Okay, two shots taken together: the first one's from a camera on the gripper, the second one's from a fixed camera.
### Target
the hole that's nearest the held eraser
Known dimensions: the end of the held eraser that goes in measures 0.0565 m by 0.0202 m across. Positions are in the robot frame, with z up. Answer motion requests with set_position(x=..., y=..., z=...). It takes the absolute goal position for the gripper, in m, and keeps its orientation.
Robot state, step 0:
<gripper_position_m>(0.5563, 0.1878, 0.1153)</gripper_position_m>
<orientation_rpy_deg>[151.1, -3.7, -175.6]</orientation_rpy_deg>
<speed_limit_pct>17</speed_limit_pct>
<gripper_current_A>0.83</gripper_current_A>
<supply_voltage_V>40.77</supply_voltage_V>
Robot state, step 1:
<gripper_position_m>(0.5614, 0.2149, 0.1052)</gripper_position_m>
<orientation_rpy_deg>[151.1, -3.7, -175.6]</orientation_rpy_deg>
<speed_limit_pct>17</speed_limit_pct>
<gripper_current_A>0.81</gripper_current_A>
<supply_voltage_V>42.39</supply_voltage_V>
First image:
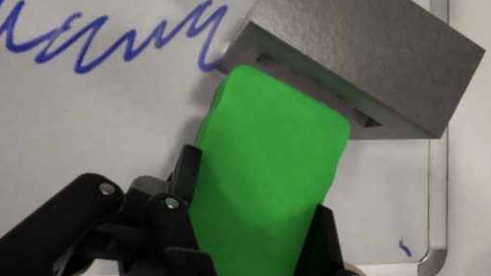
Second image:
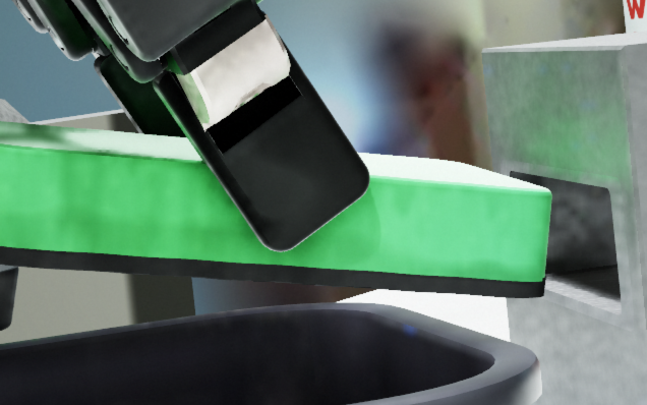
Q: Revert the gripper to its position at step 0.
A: set_position(x=0.5563, y=0.1878, z=0.1153)
